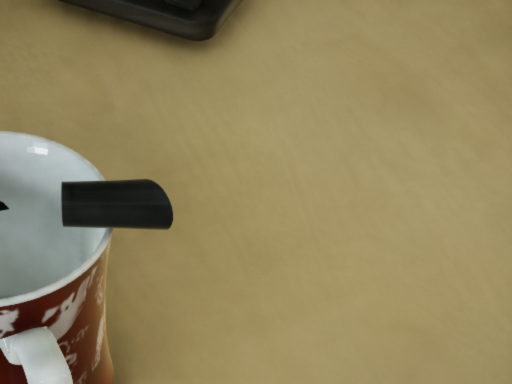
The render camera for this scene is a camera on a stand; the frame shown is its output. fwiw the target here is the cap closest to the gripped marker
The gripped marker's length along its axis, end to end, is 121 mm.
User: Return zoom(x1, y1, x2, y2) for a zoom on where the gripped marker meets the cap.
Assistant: zoom(0, 160, 100, 260)
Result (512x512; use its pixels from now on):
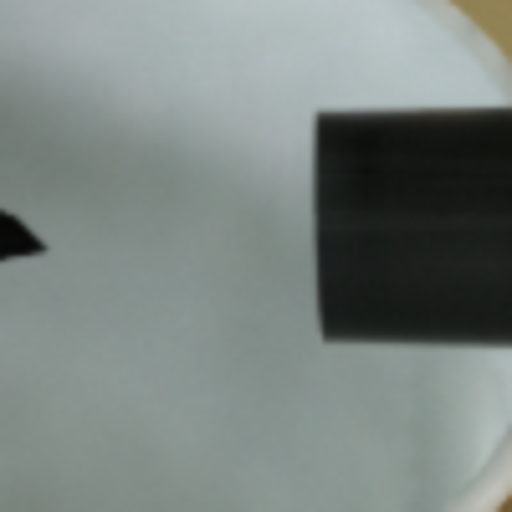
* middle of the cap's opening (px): (318, 227)
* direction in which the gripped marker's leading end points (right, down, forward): [0.91, 0.30, 0.30]

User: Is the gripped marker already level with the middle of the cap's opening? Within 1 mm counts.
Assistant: no
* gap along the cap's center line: 18.4 mm
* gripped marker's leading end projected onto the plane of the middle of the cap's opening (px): (321, 246)

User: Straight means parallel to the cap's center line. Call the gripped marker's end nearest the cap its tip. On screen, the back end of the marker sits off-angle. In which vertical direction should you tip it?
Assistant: Down

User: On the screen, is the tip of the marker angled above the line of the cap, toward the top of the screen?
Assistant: No

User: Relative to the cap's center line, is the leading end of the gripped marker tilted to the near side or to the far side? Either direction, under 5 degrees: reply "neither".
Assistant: far side

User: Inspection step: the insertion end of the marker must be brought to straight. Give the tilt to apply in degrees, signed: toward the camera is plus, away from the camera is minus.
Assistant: 12°
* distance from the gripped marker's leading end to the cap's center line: 5.7 mm
